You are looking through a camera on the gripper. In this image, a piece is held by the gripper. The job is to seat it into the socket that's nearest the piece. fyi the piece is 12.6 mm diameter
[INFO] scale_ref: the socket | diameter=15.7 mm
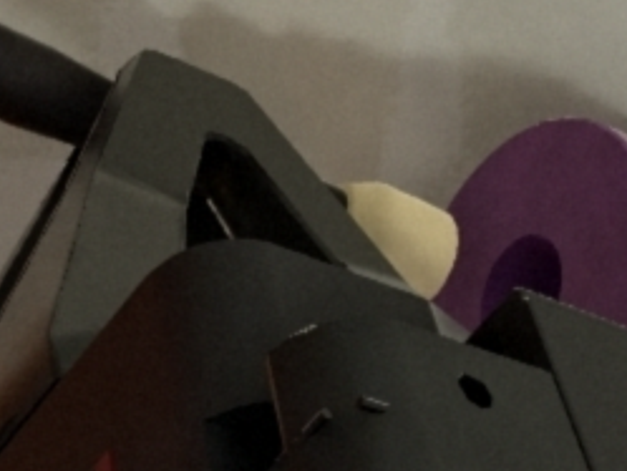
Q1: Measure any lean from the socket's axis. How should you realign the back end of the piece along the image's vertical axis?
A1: Tilt it down

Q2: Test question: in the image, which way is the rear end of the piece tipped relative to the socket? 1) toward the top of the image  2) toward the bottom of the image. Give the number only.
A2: 1

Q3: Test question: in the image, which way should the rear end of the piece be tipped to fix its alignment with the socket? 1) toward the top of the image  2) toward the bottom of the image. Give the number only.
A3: 2

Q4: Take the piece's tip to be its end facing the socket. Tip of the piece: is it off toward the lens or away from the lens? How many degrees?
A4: Toward the lens, 3.4°

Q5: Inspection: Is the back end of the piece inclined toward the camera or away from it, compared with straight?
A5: The back end is inclined 3.4° away from the camera.
